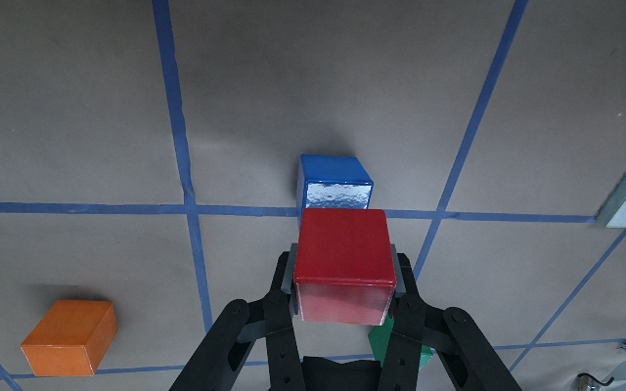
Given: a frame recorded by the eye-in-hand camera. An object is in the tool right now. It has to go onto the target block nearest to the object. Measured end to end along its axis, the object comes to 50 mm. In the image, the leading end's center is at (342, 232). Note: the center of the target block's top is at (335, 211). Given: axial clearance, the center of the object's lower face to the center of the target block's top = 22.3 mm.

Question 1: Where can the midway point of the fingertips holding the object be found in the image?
(342, 258)
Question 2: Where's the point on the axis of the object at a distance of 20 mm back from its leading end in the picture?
(342, 258)
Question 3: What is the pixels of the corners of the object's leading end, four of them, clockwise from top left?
(303, 205), (384, 207), (375, 254), (307, 252)
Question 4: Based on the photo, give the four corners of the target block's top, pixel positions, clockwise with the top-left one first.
(305, 179), (375, 182), (361, 238), (299, 237)
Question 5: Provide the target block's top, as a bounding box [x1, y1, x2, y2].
[299, 179, 375, 238]
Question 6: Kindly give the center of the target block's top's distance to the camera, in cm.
19.8 cm
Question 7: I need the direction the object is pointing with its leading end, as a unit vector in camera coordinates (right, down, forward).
[0.07, -0.68, 0.73]
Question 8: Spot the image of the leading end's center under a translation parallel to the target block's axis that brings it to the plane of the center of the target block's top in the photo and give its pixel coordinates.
(335, 213)
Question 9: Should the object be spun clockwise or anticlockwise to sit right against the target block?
clockwise
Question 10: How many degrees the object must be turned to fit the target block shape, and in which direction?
9° clockwise
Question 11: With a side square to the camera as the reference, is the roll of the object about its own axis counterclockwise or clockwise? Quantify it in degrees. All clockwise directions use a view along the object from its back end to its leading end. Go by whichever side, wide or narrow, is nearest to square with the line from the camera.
2 degrees clockwise
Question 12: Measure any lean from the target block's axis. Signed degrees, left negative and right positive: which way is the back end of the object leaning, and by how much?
-14°
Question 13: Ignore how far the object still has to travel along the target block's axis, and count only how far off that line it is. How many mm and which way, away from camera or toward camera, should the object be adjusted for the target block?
1.9 mm toward the camera.
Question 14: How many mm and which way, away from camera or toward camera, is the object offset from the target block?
1.9 mm away from the camera.
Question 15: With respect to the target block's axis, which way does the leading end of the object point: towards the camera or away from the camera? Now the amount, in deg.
10 degrees towards
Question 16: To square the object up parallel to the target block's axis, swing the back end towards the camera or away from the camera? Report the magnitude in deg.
10 degrees towards
